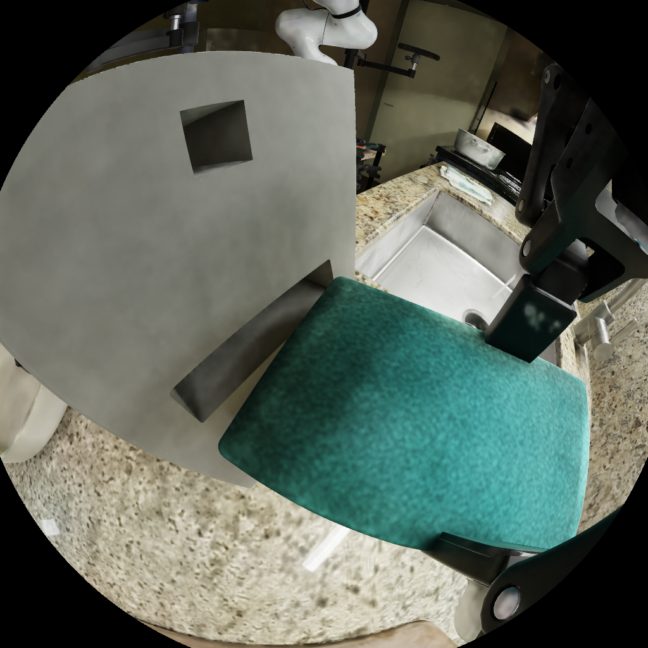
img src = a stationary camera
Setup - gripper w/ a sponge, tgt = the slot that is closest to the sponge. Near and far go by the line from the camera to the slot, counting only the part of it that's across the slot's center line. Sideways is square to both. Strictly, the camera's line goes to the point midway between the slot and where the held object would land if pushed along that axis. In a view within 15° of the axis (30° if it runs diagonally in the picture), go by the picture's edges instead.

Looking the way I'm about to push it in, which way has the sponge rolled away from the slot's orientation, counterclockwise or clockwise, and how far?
Counterclockwise, 3°.
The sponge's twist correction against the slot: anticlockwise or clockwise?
The twist correction is clockwise.
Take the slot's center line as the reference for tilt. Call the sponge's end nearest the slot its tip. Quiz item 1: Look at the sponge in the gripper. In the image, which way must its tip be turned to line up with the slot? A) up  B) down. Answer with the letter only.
A
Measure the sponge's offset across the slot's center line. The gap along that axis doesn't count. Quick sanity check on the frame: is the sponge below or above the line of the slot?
Below
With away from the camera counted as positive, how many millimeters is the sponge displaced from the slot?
2.7 mm
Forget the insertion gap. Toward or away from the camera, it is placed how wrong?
Too far away from the camera
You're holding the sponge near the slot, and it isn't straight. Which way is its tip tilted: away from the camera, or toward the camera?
toward
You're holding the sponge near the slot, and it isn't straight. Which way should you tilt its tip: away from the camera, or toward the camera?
away
